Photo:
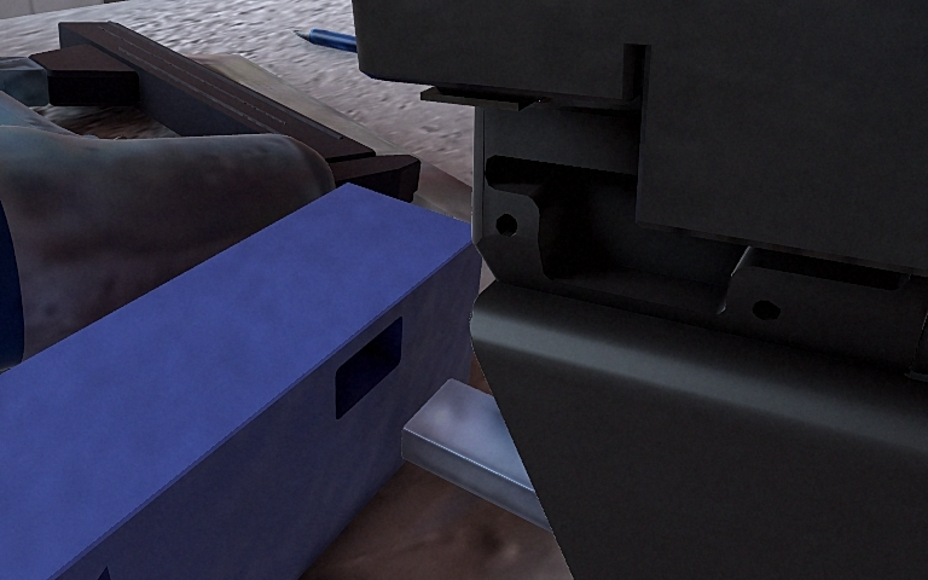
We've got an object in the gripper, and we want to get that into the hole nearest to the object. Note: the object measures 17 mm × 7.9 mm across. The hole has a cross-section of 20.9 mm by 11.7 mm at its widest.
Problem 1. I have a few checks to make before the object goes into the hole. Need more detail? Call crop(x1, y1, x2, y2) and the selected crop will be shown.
crop(300, 260, 540, 500)
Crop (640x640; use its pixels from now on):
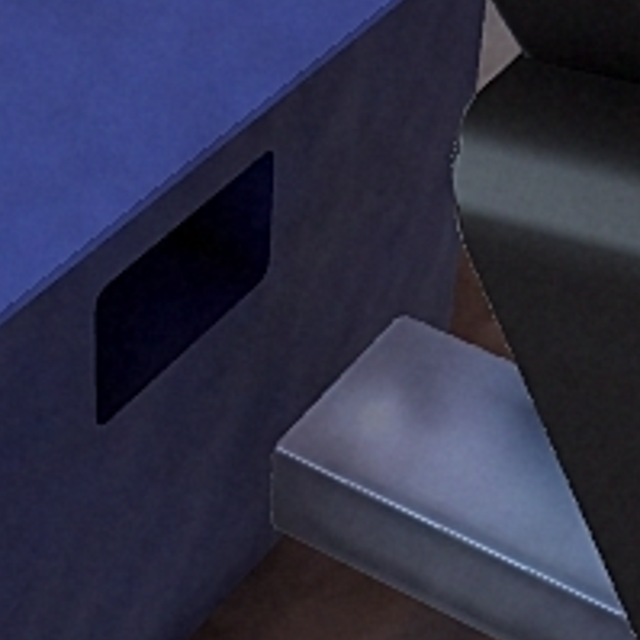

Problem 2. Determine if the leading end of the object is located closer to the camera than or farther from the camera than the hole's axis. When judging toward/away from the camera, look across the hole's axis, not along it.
farther

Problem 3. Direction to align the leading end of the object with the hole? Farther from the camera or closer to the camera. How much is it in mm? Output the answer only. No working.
closer, 7 mm

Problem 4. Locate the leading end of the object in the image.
(334, 415)

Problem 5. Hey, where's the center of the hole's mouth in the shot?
(188, 283)

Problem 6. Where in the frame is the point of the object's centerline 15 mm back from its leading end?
(523, 504)

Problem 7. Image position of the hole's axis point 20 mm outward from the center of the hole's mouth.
(440, 395)

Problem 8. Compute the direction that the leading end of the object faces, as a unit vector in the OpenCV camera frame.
[-0.86, -0.34, 0.38]

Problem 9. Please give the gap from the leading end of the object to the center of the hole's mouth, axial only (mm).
11 mm

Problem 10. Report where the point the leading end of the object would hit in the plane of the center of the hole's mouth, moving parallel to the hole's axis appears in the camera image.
(203, 355)
